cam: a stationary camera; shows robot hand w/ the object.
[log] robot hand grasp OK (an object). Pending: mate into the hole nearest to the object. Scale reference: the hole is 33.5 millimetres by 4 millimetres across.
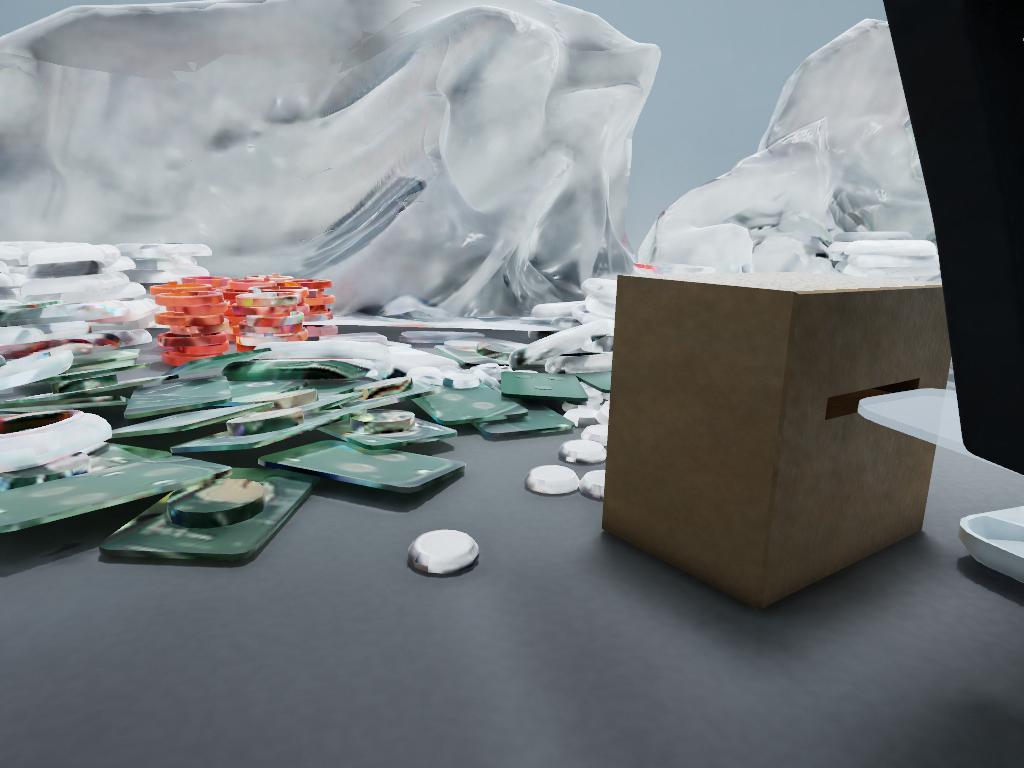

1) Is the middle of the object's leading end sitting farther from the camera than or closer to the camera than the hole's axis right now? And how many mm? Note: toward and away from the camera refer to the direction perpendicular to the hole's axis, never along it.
3 mm farther
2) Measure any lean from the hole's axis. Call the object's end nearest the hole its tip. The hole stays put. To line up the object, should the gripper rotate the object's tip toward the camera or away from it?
Rotate the tip 4° toward the camera.
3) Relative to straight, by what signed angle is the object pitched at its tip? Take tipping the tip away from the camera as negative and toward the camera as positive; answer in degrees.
-4°
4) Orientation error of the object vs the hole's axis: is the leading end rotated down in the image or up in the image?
up
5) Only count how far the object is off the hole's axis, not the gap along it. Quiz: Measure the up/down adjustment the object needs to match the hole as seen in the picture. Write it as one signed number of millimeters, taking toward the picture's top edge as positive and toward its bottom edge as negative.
-1 mm
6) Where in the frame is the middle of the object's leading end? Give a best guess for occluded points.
(893, 396)
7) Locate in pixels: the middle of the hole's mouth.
(875, 397)
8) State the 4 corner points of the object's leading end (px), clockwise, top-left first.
(851, 400), (932, 386), (930, 394), (849, 408)
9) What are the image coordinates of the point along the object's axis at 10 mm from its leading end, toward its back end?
(948, 414)
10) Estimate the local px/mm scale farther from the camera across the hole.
2.6
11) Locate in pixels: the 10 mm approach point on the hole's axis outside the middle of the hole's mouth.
(934, 409)
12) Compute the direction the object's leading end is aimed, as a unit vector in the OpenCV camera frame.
[-0.50, -0.29, 0.82]
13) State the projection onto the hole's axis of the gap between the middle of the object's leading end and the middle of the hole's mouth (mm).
2
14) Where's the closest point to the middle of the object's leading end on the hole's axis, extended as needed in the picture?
(884, 399)
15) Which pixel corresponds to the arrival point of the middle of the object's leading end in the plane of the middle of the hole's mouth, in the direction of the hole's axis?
(884, 395)
